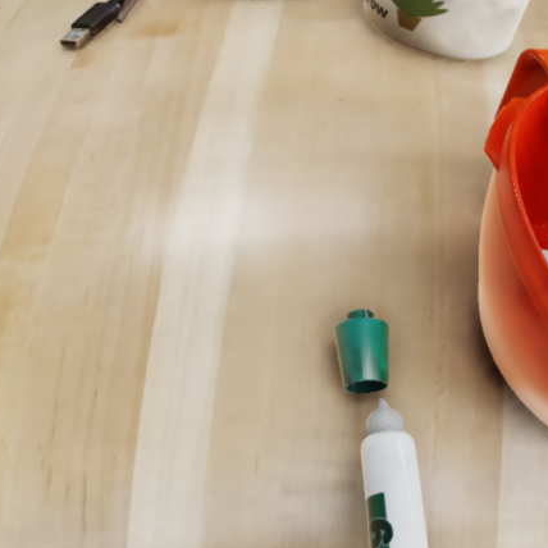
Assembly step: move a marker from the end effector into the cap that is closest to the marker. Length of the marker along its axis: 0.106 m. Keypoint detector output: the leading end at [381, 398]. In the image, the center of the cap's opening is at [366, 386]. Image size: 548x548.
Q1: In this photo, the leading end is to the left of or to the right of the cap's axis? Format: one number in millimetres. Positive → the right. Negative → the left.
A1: +4.7

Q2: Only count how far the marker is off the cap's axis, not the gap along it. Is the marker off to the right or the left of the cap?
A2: It's off to the right.

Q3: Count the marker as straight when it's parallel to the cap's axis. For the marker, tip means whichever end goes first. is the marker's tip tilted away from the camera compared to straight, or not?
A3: yes

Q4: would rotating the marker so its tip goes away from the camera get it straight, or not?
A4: no

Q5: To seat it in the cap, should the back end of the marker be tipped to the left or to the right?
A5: left

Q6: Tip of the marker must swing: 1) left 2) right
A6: 2

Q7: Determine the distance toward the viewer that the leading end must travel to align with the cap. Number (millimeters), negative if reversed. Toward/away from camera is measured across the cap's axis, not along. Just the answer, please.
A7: -4.3

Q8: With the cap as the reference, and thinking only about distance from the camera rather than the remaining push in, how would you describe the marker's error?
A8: Closer to the camera than the target
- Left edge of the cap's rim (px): [345, 388]
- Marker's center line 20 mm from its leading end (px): [388, 454]
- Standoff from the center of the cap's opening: 5.9 mm
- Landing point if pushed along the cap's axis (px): [380, 382]
